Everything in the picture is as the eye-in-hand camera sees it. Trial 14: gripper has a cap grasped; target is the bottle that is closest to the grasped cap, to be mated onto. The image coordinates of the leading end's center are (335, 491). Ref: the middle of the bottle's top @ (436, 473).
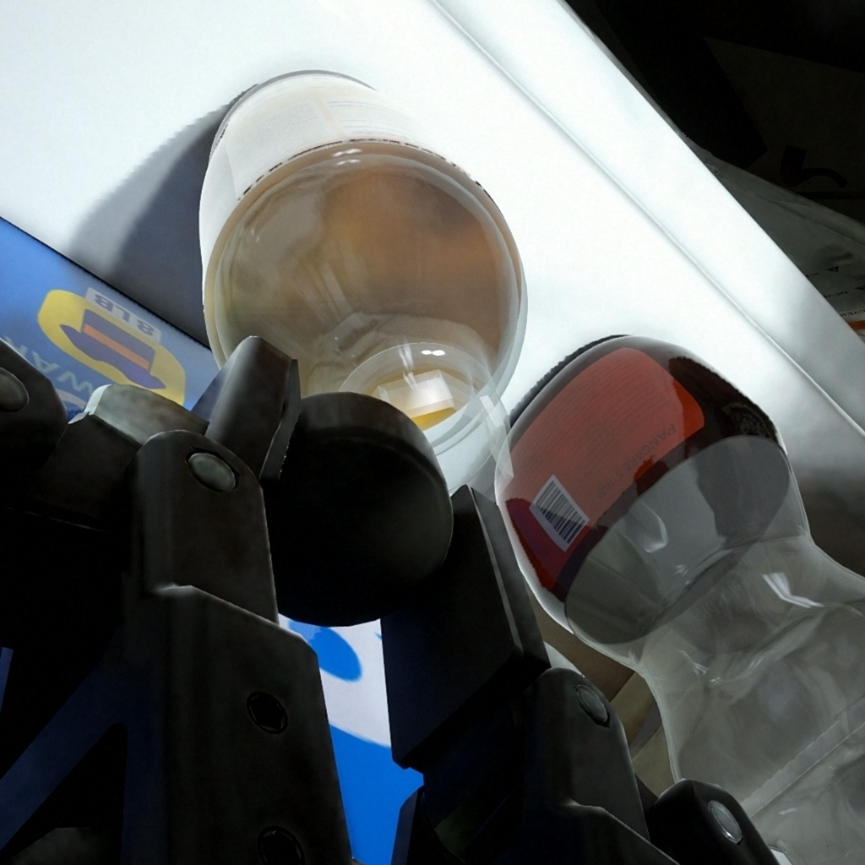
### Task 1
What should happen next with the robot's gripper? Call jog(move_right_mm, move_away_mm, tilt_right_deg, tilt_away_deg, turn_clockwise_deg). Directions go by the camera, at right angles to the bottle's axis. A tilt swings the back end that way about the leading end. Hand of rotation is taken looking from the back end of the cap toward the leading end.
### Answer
jog(14.7, 4.7, 0, 7, 0)
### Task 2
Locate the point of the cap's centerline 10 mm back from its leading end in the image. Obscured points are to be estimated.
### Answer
(341, 523)
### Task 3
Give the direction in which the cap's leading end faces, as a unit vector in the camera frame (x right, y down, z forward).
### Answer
[-0.18, -0.36, 0.91]
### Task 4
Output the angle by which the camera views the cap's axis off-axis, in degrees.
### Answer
25.6°
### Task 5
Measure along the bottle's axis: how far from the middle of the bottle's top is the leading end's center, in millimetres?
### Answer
3.9 mm
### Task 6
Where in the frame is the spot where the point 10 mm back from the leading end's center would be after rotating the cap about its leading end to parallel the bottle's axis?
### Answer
(343, 531)
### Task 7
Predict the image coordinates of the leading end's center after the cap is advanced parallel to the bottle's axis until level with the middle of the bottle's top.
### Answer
(332, 476)
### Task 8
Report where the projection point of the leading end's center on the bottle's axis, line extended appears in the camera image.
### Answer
(441, 486)
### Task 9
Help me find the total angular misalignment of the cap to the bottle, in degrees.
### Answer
7.4°
